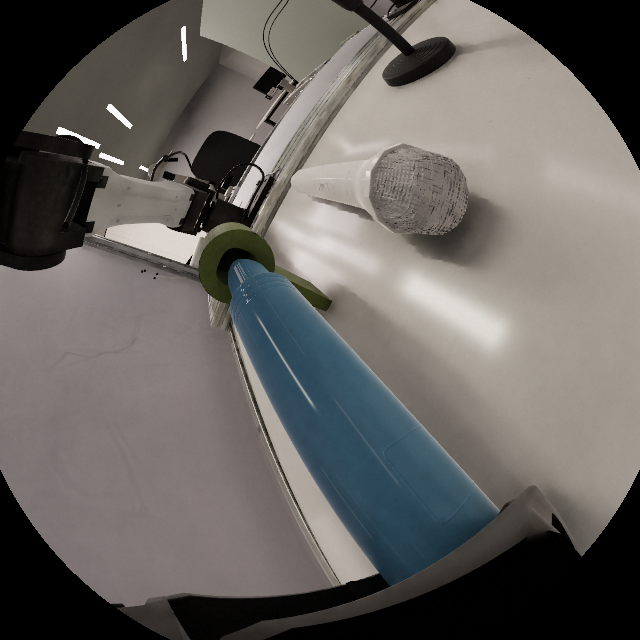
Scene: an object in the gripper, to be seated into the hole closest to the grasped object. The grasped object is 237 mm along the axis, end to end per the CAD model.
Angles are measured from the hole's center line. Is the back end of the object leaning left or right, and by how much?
Right, 2°

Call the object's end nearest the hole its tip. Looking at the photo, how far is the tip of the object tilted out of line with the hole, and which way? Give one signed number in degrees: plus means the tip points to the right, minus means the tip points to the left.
-2°

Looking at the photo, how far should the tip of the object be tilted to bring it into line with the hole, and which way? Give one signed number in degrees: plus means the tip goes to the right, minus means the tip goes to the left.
2°

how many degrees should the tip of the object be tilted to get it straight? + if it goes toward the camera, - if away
-11°

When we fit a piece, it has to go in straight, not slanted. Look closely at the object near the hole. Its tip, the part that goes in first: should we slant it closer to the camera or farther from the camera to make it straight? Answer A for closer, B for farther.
B

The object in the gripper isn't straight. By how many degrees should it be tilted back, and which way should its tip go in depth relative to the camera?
11°, tip away from the camera

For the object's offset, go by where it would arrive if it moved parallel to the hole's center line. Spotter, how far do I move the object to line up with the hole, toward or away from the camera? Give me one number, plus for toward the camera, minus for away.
+1.5 mm

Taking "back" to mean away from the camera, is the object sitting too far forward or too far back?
too far back

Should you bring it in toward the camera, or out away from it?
In toward the camera

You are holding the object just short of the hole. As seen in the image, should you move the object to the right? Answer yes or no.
No

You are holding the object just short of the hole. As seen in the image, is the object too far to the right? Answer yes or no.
Yes

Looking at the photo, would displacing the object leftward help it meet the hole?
Yes
